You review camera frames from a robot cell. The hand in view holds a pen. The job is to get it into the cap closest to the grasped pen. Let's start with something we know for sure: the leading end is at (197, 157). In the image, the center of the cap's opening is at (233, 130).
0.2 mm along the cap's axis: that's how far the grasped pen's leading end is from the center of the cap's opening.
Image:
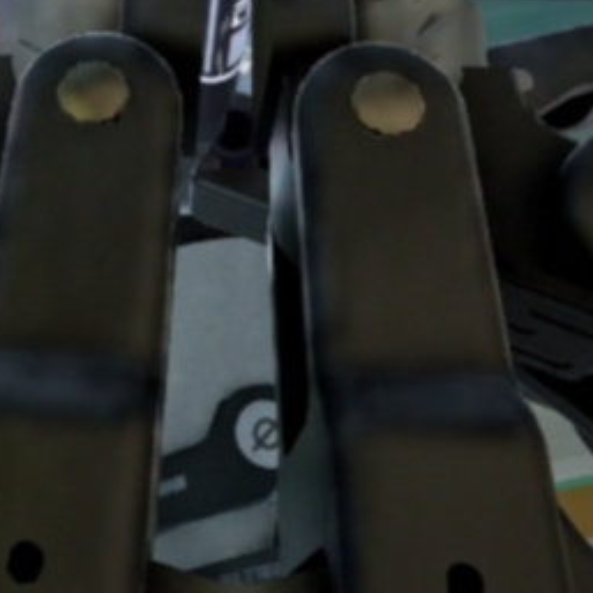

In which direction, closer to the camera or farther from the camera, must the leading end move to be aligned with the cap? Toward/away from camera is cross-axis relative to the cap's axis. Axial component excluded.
Farther

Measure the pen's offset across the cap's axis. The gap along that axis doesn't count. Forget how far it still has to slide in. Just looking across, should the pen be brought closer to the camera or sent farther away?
farther away

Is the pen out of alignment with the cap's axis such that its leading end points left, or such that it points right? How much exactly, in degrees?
1° left

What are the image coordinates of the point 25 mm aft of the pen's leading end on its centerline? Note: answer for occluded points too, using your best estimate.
(204, 96)

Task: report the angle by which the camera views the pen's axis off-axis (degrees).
23

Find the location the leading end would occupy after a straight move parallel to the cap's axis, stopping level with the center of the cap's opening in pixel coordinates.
(197, 158)
